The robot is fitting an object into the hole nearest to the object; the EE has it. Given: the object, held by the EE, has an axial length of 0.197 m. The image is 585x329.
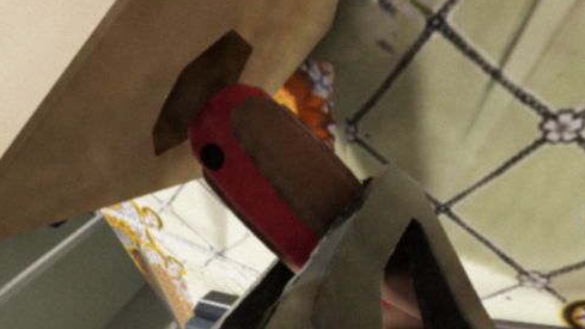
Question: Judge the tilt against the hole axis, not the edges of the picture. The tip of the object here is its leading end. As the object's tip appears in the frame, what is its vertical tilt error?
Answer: Tip tilted up

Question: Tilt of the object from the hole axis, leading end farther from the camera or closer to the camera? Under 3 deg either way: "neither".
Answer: neither

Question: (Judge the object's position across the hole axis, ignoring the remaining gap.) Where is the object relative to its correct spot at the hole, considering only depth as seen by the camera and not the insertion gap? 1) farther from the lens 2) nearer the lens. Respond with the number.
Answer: 1

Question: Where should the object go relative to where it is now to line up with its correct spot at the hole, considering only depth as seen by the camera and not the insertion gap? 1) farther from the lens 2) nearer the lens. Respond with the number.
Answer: 2

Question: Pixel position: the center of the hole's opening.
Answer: (202, 96)

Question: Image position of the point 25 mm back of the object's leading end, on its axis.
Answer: (283, 180)

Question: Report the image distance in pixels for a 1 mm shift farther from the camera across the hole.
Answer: 1.4

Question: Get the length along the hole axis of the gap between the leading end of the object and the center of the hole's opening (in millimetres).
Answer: 2.0

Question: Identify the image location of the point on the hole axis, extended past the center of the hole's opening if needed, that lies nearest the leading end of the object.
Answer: (209, 101)

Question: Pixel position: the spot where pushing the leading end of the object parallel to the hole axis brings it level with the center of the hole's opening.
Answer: (206, 101)
